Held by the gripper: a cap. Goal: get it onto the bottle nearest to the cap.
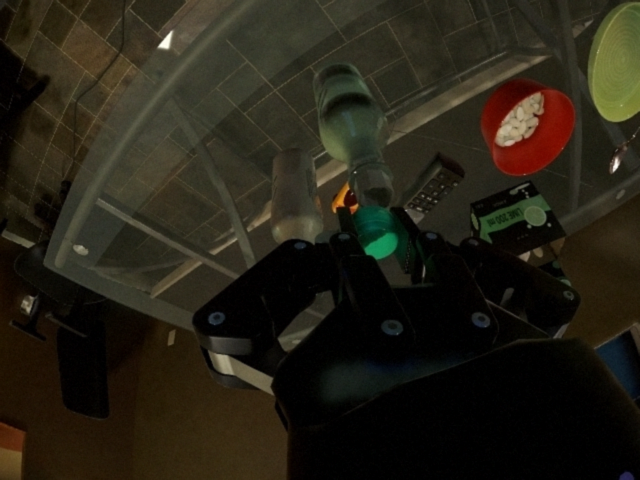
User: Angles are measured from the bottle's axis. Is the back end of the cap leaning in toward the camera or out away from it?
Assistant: toward
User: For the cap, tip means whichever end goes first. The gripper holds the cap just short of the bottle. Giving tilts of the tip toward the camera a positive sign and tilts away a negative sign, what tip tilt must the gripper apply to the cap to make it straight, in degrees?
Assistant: +4.8°
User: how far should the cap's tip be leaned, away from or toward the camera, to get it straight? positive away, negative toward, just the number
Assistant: -4.8°
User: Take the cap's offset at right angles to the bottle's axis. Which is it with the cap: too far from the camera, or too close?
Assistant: Too far from the camera, 9.4 mm.
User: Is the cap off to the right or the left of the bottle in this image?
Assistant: The left
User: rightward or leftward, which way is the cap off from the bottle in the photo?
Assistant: leftward
